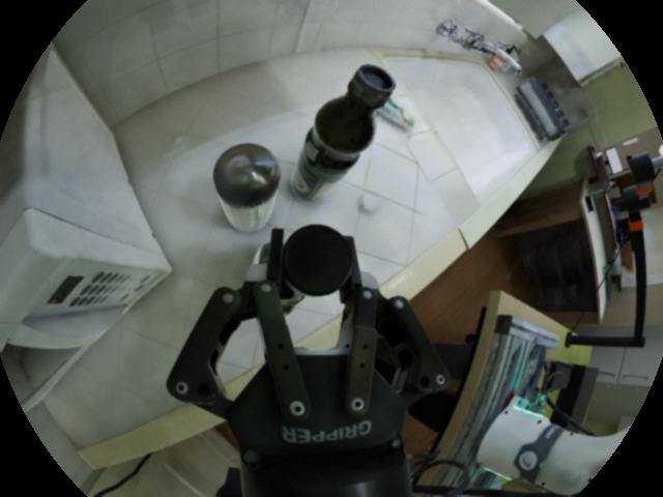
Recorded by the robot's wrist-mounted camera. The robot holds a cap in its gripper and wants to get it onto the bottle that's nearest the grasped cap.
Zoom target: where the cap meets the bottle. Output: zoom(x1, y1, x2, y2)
zoom(230, 200, 380, 350)
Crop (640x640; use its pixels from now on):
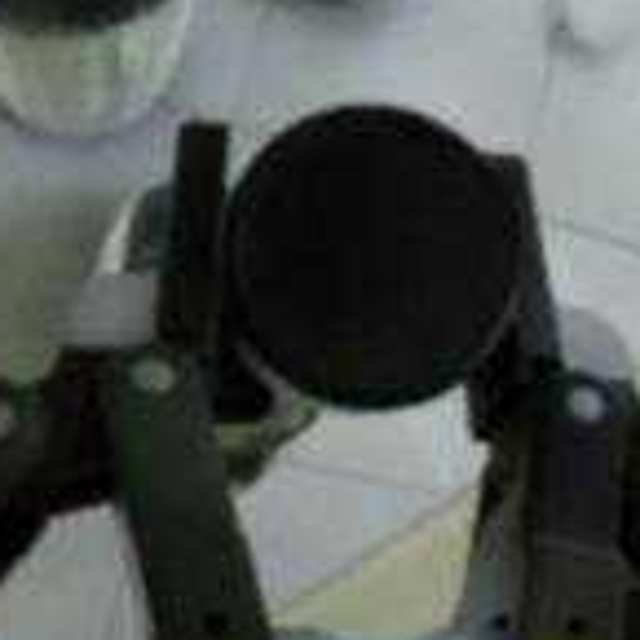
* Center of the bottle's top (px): [238, 335]
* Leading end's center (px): [354, 268]
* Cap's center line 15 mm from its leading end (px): [377, 254]
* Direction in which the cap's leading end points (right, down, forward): [-0.26, 0.18, 0.95]
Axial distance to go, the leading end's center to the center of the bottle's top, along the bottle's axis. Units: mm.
Unclear when looking along the axis: about 20 to 38 mm. A look from the side would help.
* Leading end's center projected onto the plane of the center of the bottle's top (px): [315, 282]
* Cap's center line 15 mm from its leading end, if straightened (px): [381, 259]
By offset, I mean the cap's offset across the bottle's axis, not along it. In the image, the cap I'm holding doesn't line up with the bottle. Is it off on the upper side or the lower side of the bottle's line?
upper
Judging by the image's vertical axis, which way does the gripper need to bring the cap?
Down
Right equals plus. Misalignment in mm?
12.8 mm
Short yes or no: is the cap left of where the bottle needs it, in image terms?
No
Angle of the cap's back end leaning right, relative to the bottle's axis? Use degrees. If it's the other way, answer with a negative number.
-2
